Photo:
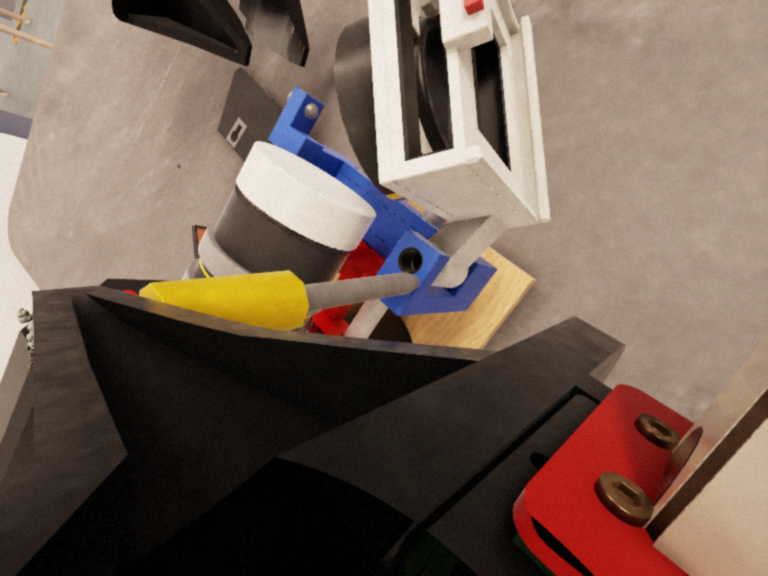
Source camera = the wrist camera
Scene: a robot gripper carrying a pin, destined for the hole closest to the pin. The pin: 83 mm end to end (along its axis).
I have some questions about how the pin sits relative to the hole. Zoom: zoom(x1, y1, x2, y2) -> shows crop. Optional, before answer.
zoom(360, 220, 460, 320)
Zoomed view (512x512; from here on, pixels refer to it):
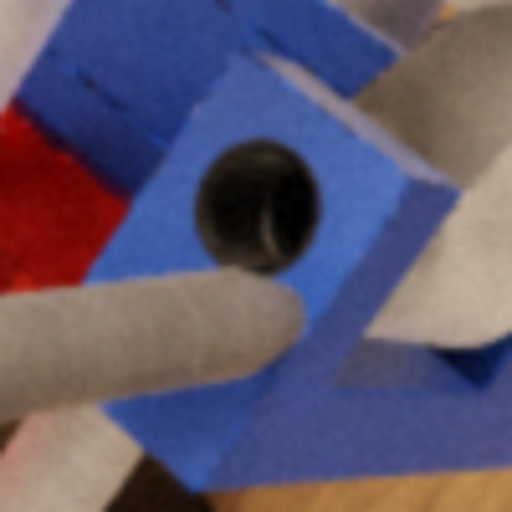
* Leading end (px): (282, 314)
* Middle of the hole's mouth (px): (257, 209)
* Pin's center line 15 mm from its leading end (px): (133, 338)
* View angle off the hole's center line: 26°
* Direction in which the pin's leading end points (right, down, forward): [0.66, -0.10, 0.75]
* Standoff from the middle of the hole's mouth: 2 mm
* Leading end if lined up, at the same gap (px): (246, 207)
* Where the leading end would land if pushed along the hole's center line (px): (292, 315)
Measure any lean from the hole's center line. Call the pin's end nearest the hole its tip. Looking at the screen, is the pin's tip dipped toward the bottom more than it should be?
No
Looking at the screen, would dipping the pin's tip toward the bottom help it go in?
Yes
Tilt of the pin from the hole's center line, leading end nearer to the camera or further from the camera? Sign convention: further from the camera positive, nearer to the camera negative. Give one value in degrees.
-11
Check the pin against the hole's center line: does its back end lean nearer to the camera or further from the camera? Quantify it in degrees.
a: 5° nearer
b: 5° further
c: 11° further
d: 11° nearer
c
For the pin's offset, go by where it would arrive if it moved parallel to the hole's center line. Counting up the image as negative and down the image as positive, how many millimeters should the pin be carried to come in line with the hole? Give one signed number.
-7 mm
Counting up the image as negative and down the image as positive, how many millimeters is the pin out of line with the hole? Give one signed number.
+7 mm
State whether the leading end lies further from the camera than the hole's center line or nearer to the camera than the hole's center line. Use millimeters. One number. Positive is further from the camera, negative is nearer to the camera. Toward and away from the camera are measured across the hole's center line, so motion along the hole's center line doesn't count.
-4
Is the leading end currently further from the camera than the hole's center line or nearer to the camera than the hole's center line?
Nearer
